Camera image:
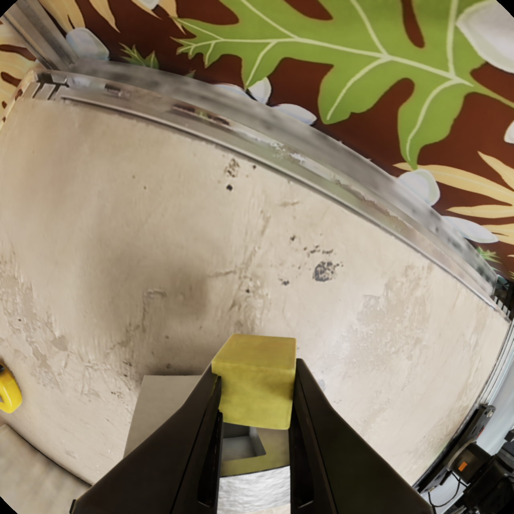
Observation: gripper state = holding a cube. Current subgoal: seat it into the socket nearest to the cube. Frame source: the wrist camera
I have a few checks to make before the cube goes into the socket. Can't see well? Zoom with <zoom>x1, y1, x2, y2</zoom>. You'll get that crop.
<zoom>120, 264, 370, 514</zoom>
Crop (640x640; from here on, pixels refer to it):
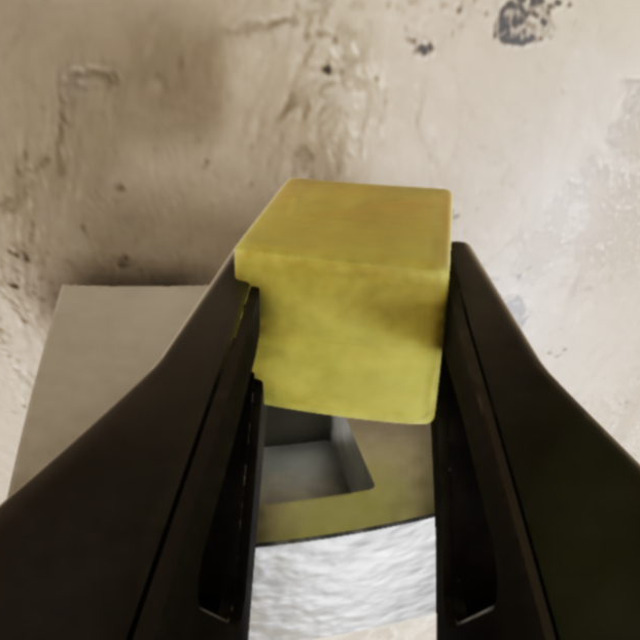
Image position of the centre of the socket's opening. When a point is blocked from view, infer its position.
(270, 442)
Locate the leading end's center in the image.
(352, 363)
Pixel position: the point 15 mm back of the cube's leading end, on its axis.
(354, 294)
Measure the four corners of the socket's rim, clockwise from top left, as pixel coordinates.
(182, 396), (332, 384), (376, 488), (191, 509)
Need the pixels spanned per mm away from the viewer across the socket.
3.5
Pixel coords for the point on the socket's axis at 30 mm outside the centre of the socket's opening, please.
(265, 322)
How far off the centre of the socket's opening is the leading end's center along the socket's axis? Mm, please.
20 mm
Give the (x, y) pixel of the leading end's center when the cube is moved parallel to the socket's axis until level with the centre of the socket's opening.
(348, 441)
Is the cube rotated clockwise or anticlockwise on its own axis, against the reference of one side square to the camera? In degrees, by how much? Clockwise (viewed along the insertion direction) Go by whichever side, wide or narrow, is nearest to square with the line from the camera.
clockwise, 8.9°
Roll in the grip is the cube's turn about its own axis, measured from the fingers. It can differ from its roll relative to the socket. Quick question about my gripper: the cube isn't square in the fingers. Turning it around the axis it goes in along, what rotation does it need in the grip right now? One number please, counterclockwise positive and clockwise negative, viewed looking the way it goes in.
9.8°
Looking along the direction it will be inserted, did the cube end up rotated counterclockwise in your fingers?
No
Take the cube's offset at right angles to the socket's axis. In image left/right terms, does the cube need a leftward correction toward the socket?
Yes
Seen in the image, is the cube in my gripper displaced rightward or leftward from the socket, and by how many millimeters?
Rightward, 15 mm
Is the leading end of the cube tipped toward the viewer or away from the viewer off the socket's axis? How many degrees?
0.0°
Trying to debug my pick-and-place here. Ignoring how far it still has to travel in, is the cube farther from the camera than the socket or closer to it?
Farther
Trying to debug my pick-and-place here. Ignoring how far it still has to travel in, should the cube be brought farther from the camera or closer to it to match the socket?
Closer
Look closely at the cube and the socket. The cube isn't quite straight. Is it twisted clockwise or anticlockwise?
clockwise
